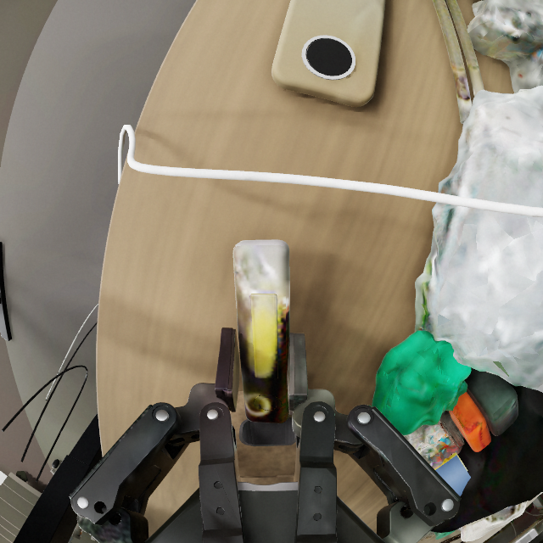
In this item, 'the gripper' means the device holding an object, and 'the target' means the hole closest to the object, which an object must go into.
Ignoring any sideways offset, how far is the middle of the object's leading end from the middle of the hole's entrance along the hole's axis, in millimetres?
2 mm
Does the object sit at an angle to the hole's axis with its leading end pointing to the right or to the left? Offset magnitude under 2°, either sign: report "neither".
neither
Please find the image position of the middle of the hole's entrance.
(269, 431)
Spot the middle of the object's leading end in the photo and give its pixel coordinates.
(267, 417)
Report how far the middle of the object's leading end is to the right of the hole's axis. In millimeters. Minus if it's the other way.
0
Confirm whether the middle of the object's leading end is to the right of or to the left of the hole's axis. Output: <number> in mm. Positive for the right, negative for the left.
0
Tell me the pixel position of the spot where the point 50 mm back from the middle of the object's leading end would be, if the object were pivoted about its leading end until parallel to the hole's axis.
(263, 347)
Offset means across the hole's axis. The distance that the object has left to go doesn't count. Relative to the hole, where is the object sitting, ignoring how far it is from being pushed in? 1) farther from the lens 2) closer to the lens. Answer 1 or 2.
1
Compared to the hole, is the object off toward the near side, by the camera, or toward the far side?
Toward the far side, 9 mm.
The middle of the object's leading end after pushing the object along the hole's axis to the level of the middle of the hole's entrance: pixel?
(267, 420)
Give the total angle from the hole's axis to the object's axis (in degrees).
1°
